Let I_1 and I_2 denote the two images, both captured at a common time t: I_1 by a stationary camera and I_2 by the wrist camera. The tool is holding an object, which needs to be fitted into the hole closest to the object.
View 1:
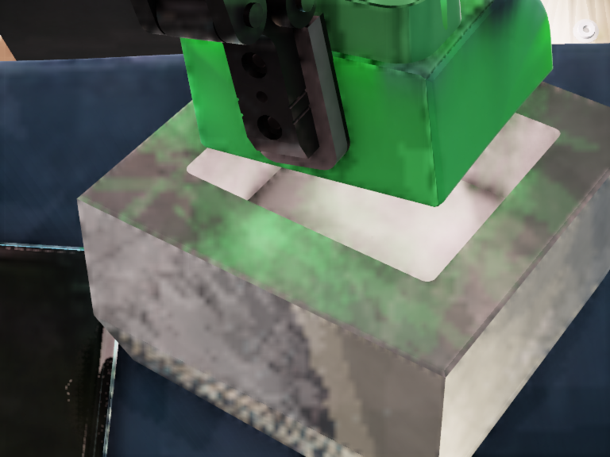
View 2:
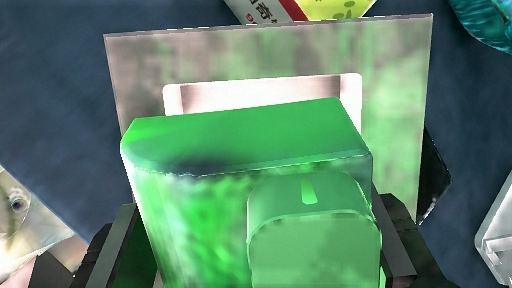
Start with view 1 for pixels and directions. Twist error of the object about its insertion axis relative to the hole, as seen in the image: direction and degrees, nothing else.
counterclockwise 3°

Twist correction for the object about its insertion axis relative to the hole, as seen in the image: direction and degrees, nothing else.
clockwise 3°

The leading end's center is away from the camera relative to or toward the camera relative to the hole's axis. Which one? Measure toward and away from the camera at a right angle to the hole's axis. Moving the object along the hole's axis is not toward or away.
away

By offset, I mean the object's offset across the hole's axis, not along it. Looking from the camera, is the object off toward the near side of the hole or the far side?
Far side

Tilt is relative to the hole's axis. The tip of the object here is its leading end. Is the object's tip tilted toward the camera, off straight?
Yes.
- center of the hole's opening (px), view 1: (374, 150)
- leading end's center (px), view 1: (377, 108)
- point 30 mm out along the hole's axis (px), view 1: (377, 52)
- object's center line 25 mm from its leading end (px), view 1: (368, 21)
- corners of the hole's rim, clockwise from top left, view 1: (180, 169), (327, 38), (563, 131), (430, 284)
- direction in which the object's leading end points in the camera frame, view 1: [0.12, 0.78, 0.61]
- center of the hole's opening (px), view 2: (267, 179)
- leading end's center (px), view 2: (248, 199)
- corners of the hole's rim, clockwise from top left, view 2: (161, 84), (362, 72), (356, 259), (187, 269)
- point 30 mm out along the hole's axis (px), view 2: (272, 223)
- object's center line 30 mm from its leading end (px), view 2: (248, 265)
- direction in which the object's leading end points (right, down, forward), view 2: [-0.01, -0.45, 0.89]
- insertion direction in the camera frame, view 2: [-0.02, -0.31, 0.95]
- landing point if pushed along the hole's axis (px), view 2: (248, 189)
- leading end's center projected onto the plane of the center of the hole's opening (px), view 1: (377, 130)
